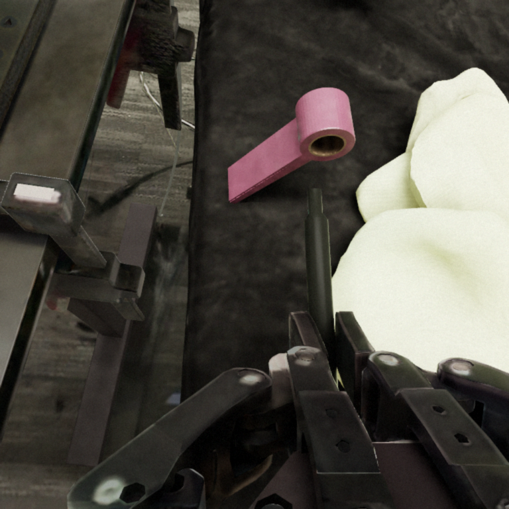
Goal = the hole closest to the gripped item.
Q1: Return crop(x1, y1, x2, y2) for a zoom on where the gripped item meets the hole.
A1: crop(180, 90, 380, 290)
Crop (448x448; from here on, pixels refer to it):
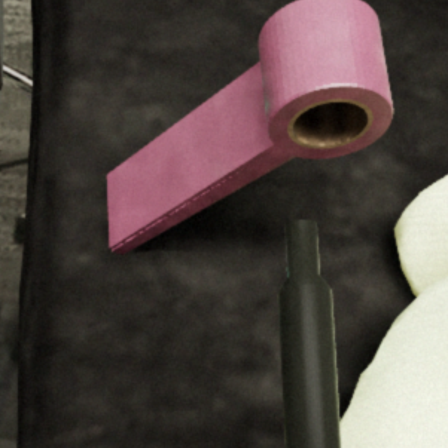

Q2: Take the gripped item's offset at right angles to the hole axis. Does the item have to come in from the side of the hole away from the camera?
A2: No

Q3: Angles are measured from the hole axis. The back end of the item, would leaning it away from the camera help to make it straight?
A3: No

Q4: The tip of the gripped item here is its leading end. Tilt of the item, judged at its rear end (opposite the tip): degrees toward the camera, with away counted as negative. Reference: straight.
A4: -11°

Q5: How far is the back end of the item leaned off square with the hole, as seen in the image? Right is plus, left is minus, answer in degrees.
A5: -4°

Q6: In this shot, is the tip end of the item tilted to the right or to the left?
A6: It's tilted to the right.

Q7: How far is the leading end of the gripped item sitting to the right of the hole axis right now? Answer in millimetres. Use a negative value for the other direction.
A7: -8

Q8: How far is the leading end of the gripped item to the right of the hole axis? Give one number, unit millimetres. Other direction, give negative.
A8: -8

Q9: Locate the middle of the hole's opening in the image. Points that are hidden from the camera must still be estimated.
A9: (330, 124)

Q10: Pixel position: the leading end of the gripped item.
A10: (300, 224)

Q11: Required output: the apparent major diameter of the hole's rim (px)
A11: 77

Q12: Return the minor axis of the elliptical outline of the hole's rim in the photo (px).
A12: 42

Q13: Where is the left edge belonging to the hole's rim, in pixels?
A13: (292, 131)

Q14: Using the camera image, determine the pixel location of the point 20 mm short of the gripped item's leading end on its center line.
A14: (306, 329)

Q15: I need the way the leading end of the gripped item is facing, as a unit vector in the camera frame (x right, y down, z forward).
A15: [-0.03, -0.99, 0.16]

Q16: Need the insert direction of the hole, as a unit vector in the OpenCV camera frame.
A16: [-0.05, -0.93, 0.35]

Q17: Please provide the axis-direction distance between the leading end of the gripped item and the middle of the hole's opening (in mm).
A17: 24

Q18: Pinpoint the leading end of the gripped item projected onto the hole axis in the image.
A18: (344, 230)

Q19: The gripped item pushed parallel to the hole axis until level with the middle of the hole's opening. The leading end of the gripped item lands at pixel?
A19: (288, 117)
